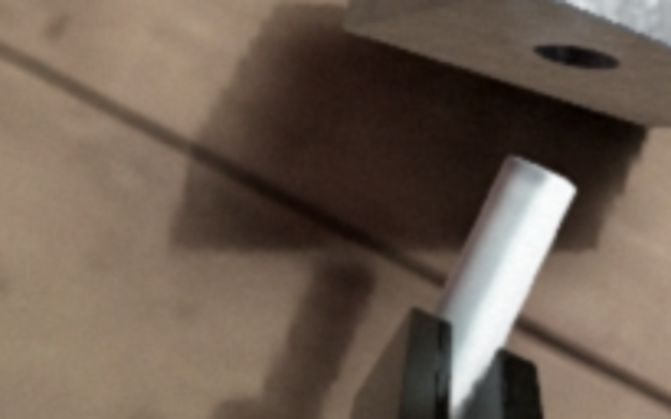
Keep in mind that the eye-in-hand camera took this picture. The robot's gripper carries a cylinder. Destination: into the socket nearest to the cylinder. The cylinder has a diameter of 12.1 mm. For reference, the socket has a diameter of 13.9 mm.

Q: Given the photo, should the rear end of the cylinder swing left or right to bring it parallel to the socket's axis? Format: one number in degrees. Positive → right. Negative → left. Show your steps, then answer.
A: Leading end at (542, 171)
30 mm back along its center line: (460, 342)
If it were straight, that would be at (507, 359)
The difference has a component of 48.6 px left
At about 6.37 px/mm, that's 48.6 / 6.37 = 7.6 mm
Its rear end leans asin(7.6 / 30) = 15° that way, so its leading end points right
Final answer: 15
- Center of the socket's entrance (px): (576, 57)
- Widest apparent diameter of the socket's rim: 88 px
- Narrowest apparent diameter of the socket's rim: 20 px
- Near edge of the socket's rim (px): (579, 47)
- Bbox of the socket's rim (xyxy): [533, 44, 620, 69]
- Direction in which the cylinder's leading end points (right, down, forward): [0.44, -0.89, 0.11]
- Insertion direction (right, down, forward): [0.19, -0.97, 0.12]
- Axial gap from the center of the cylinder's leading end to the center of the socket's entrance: 18.5 mm
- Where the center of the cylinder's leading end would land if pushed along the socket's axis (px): (562, 61)
